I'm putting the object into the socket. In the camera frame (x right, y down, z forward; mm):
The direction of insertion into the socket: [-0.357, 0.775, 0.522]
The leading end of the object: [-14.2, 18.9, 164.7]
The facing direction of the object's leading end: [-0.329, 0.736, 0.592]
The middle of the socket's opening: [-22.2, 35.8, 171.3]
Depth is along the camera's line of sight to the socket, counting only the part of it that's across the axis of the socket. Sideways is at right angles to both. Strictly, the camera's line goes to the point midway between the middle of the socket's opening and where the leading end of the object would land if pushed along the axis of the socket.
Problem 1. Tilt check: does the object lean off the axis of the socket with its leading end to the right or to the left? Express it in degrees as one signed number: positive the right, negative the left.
1

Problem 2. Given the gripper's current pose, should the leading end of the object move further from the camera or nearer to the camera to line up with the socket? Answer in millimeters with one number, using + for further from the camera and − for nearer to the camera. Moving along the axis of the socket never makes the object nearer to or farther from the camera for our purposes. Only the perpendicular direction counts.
-4.0

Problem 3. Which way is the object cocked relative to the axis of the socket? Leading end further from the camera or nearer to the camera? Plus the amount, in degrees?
5° further
